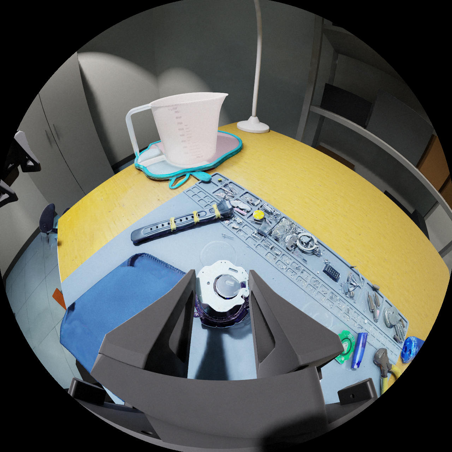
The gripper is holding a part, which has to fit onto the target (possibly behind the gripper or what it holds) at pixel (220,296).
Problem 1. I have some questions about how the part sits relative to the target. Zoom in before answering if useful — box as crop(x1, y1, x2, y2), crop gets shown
crop(170, 240, 270, 340)
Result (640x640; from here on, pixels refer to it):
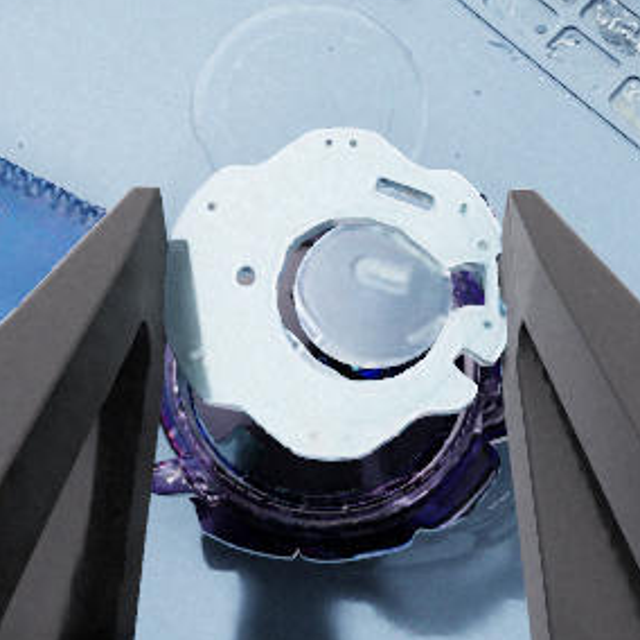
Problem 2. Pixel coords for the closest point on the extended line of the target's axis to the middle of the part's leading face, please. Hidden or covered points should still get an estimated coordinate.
[315, 310]
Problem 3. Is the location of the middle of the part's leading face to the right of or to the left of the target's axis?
Right
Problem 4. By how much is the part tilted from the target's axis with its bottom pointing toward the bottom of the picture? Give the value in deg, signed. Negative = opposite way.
+2
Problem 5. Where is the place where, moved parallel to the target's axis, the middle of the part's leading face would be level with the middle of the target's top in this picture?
[338, 349]
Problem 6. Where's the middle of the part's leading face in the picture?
[335, 292]
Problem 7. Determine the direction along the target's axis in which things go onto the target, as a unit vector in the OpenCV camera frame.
[-0.01, 0.59, 0.80]
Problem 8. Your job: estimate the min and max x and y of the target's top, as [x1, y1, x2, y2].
[189, 239, 455, 493]
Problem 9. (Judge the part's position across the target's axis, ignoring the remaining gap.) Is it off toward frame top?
Yes
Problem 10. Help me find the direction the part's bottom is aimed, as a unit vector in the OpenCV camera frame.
[0.02, 0.62, 0.78]
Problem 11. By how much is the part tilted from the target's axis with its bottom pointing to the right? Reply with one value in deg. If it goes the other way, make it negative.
+1
